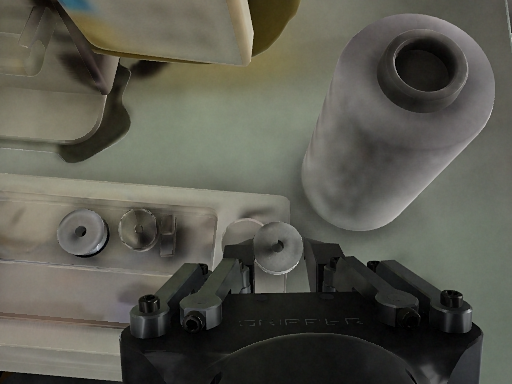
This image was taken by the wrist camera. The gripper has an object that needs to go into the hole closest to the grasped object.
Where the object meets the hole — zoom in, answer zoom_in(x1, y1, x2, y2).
zoom_in(200, 170, 370, 340)
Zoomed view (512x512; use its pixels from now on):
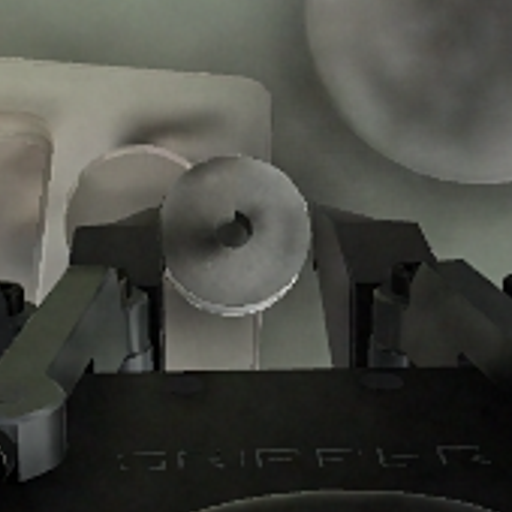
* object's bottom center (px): (231, 241)
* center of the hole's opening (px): (139, 218)
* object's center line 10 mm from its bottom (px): (233, 230)
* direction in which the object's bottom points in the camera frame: [0.00, 0.30, 0.95]
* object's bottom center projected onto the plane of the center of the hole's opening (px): (228, 249)
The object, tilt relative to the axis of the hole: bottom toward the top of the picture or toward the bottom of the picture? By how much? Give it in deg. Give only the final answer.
0°
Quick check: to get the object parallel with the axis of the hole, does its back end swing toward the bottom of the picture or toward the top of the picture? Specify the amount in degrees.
0°
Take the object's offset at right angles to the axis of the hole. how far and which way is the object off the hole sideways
16 mm right
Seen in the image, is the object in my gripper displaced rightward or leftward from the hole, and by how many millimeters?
Rightward, 16 mm
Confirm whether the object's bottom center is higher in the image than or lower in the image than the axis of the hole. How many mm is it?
6 mm lower
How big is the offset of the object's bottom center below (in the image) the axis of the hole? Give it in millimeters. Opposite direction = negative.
+6
